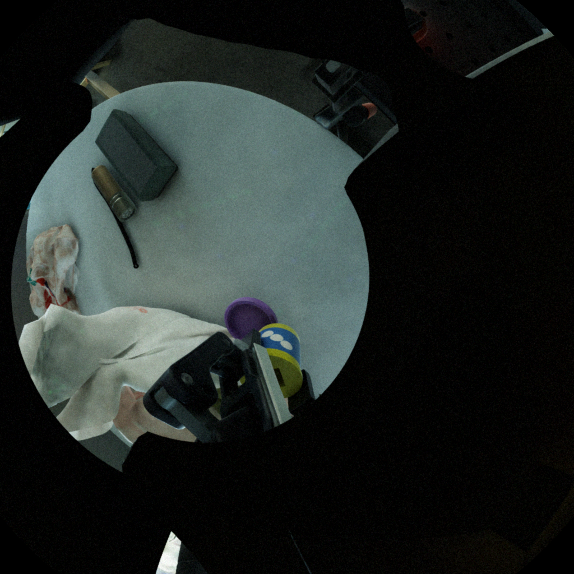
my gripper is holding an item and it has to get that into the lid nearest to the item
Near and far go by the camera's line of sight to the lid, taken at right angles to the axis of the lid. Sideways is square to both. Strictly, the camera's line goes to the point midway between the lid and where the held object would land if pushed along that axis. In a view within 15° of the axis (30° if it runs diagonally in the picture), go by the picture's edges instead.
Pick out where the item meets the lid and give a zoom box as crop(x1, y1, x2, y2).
crop(130, 240, 330, 440)
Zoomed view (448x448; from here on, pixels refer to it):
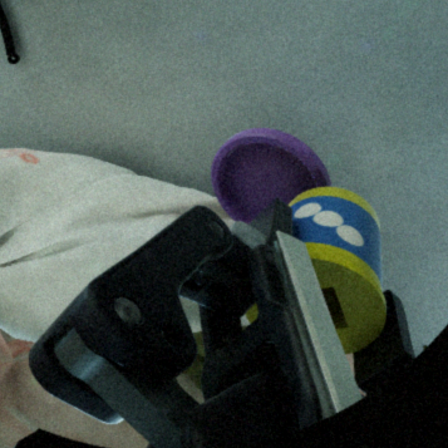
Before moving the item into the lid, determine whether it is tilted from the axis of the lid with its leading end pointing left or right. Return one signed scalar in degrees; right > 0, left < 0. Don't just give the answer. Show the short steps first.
Leading end at [331, 224]
30 mm back along its center line: [322, 275]
If it were straight, that would be at [309, 271]
The difference has a component of 12.1 px right
At about 2.84 px/mm, that's 12.1 / 2.84 = 4.3 mm
Its tail end leans asin(4.3 / 30) = 8° that way, so its leading end points left
Answer: -8
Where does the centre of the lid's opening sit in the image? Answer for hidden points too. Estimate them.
[267, 190]
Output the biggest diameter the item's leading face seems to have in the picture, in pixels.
97 px
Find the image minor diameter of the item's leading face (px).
75 px
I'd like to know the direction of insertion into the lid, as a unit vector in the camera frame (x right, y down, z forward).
[0.23, -0.38, 0.90]
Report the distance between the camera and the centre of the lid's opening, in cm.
23.1 cm
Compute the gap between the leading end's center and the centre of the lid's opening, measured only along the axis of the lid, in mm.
4.9 mm
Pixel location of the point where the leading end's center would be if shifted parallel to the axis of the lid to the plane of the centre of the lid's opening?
[335, 218]
